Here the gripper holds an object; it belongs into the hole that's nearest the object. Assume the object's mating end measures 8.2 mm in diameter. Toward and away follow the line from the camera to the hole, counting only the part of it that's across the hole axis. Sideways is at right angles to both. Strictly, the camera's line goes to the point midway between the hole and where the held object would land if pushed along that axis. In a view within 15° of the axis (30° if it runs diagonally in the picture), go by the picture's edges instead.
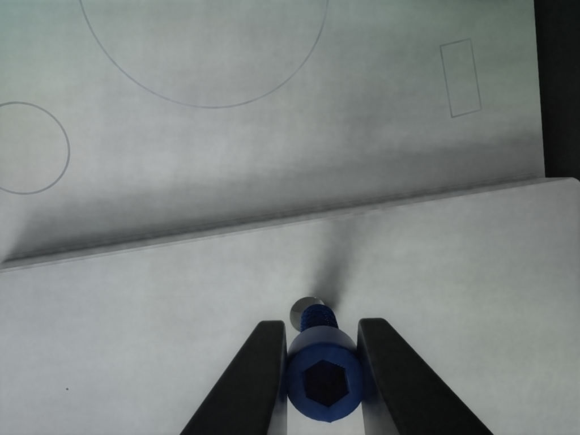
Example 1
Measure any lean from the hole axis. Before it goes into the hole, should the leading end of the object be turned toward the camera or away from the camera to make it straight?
toward

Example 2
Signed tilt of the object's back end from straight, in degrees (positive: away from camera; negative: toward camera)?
-6.5°

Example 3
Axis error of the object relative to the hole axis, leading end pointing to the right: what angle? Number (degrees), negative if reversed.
+6.9

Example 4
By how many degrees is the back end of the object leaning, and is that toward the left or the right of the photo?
6.9°, toward the left.

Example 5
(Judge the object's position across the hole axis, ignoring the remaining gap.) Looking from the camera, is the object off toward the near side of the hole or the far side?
Far side

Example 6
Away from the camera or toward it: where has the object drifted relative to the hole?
Away from it

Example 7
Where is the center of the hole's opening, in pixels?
[308, 315]

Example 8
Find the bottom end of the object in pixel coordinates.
[318, 320]

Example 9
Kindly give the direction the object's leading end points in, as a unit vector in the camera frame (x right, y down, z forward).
[0.04, -0.05, 1.00]

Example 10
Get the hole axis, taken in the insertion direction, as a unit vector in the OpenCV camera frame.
[-0.12, -0.09, 0.99]

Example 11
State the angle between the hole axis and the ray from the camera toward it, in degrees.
22.8°

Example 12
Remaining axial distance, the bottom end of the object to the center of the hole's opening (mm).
3.3 mm

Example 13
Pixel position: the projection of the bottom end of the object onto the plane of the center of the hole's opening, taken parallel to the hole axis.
[315, 315]

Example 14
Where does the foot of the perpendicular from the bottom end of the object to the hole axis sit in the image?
[311, 320]
